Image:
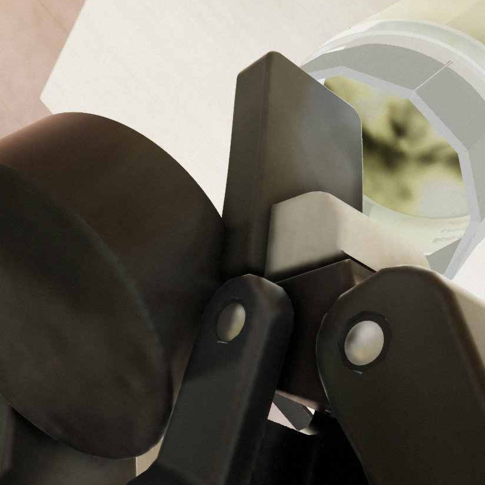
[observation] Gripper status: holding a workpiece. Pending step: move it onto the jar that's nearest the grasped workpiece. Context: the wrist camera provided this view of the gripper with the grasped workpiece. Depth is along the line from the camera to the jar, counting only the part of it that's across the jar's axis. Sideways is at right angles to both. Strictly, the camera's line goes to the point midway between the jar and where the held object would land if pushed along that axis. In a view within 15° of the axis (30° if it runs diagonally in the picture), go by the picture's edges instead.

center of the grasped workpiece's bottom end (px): (114, 255)
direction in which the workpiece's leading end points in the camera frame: [0.63, -0.44, 0.64]
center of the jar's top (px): (338, 194)
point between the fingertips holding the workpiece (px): (194, 143)
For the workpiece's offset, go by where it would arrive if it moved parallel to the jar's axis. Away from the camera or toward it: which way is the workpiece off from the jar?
away
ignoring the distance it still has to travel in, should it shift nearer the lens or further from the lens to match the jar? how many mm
nearer the lens, 17.8 mm
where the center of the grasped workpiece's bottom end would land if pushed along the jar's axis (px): (223, 180)
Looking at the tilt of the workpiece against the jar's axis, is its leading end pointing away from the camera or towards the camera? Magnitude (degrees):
away, 1 deg
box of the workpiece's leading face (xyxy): [7, 111, 250, 383]
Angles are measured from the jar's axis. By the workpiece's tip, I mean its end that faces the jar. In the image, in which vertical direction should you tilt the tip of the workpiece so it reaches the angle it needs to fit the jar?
Down
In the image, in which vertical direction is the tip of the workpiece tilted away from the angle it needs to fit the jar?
Up
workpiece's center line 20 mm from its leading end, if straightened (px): (21, 318)
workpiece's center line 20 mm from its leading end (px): (25, 322)
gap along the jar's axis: 31.4 mm
